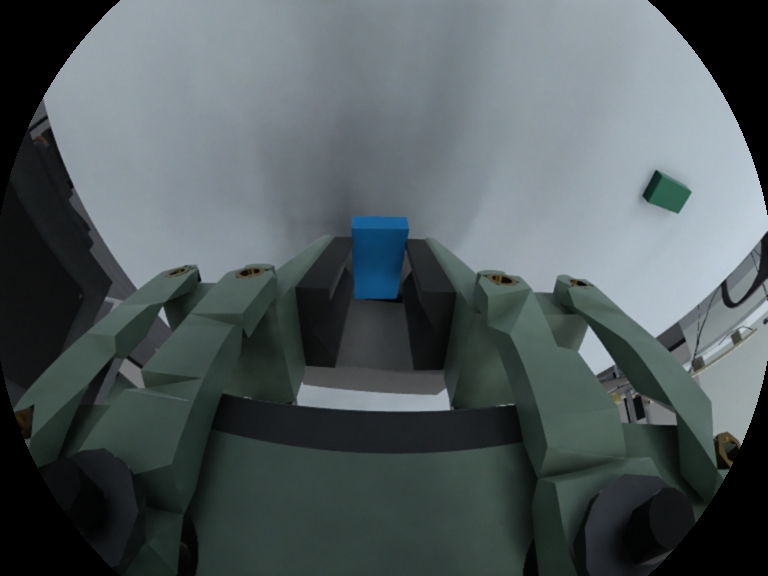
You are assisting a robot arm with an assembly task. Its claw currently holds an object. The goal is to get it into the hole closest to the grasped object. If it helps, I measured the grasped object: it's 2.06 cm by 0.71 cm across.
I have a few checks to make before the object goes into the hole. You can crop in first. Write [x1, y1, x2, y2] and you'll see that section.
[300, 210, 430, 340]
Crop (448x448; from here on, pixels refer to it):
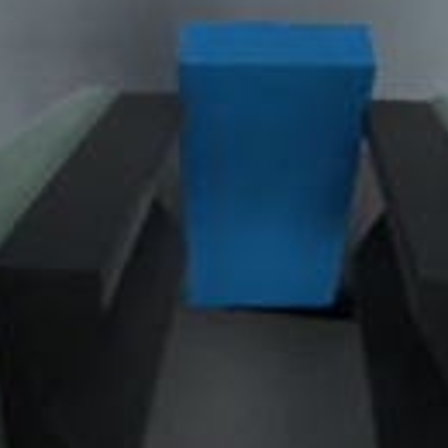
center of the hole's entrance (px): (294, 291)
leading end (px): (259, 286)
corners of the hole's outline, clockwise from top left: (220, 258), (367, 275), (368, 324), (216, 307)
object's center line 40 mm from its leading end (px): (274, 69)
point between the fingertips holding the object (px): (272, 191)
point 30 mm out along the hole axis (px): (334, 149)
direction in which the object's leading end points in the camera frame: [-0.07, 0.60, 0.80]
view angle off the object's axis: 36°
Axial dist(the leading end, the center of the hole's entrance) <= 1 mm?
no
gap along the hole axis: 4 mm
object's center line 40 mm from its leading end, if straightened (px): (308, 73)
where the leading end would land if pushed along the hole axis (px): (255, 300)
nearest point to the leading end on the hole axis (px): (298, 276)
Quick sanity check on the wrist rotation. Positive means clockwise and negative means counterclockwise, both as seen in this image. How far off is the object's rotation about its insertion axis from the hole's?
-4°
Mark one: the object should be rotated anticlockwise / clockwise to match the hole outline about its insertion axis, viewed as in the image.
clockwise
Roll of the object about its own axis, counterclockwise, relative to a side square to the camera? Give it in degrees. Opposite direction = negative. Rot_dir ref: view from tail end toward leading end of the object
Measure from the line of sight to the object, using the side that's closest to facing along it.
5
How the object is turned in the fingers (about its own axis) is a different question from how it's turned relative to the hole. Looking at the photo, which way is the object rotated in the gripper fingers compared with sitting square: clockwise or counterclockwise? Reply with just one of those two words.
counterclockwise
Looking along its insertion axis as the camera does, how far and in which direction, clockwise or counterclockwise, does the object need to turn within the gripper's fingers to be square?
It needs to turn 4° clockwise in the fingers.
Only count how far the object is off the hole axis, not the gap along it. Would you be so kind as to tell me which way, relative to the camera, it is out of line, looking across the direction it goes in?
Toward the camera
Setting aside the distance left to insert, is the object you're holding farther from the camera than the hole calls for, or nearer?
Nearer
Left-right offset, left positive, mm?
5 mm
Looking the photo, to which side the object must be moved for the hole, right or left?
Right
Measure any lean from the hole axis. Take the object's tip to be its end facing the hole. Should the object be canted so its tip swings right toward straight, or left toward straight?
Left
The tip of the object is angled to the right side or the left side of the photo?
It is angled to the right side.
